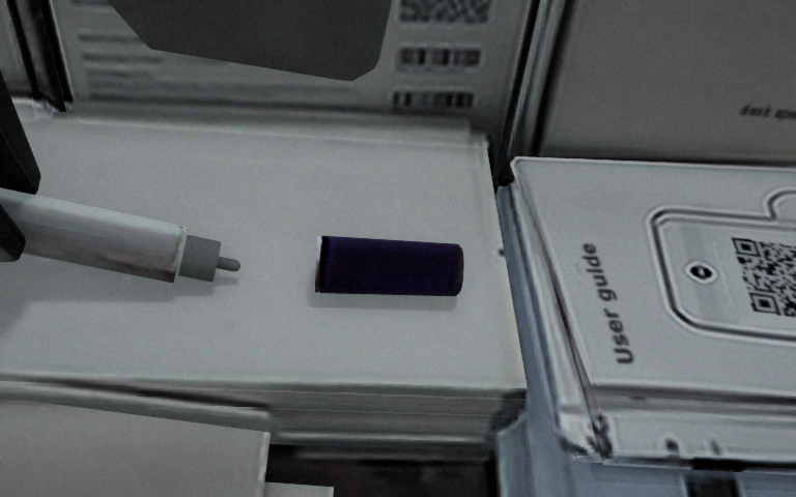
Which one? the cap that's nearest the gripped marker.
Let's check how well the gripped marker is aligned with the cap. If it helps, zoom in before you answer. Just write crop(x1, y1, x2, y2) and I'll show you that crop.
crop(90, 60, 410, 380)
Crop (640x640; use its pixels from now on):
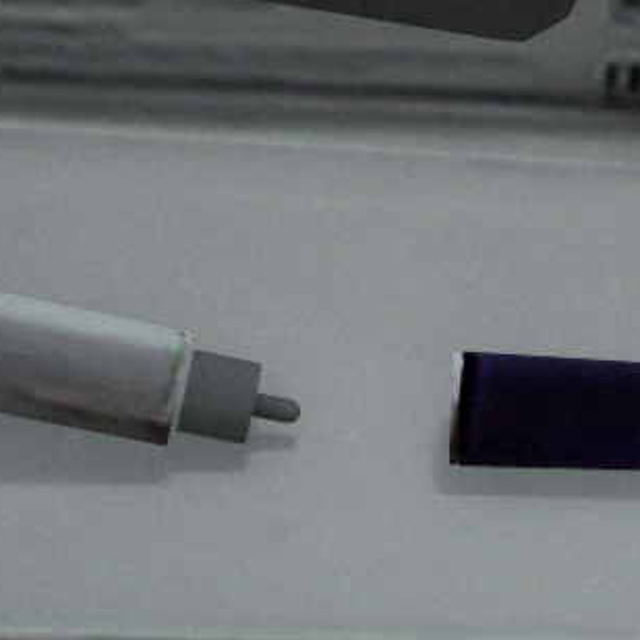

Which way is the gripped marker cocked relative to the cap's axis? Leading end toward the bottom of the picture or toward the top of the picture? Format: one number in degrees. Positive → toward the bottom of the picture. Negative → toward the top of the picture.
9

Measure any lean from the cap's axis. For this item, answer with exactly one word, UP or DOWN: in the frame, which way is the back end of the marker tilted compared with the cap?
UP

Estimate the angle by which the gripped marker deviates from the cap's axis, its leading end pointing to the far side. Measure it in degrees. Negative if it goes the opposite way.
11

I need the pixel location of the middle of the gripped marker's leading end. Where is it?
(300, 413)

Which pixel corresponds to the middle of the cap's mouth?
(452, 407)

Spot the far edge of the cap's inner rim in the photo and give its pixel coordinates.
(454, 408)

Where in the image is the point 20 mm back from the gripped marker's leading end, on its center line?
(118, 376)

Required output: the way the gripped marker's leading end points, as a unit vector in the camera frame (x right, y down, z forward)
[0.94, 0.21, 0.26]

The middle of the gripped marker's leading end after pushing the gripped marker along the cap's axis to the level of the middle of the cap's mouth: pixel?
(452, 420)
